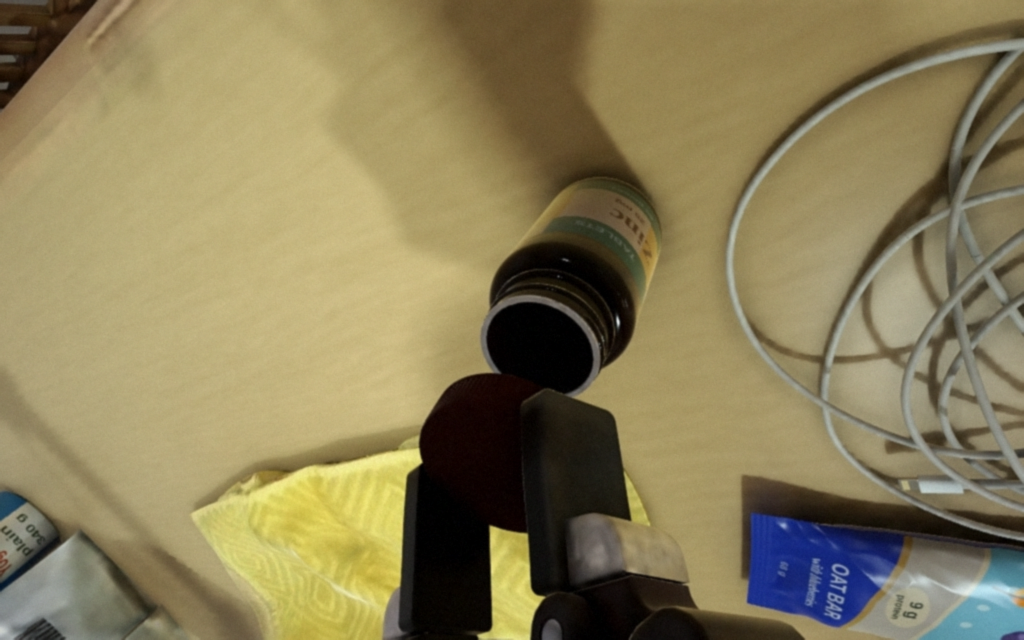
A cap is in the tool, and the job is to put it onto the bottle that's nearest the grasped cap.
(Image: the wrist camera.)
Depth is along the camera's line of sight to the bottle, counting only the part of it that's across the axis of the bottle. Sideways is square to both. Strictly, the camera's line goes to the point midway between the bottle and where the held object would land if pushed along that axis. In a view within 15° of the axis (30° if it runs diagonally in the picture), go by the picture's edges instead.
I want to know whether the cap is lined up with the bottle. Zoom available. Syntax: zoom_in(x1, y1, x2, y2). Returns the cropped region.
zoom_in(300, 210, 670, 580)
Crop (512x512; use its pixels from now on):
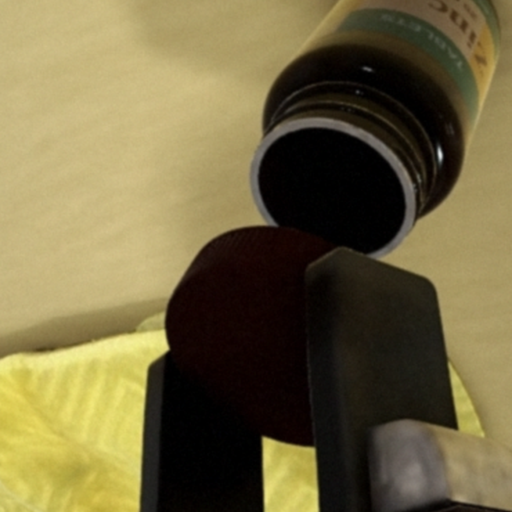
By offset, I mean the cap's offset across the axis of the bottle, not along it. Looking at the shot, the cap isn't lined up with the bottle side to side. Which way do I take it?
Left
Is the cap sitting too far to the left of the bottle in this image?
No
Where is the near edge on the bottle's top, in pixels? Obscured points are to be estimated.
(362, 130)
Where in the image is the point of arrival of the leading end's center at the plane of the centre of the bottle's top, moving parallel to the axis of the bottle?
(343, 221)
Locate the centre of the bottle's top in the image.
(328, 195)
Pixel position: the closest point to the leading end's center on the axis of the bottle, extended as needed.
(276, 291)
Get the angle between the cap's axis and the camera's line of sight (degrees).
49
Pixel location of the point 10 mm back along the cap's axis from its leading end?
(273, 361)
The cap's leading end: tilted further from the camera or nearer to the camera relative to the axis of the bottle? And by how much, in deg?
1° nearer
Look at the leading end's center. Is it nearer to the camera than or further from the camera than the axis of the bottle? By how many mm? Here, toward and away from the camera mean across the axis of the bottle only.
4.3 mm further
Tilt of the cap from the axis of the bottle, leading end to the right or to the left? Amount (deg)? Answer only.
0°
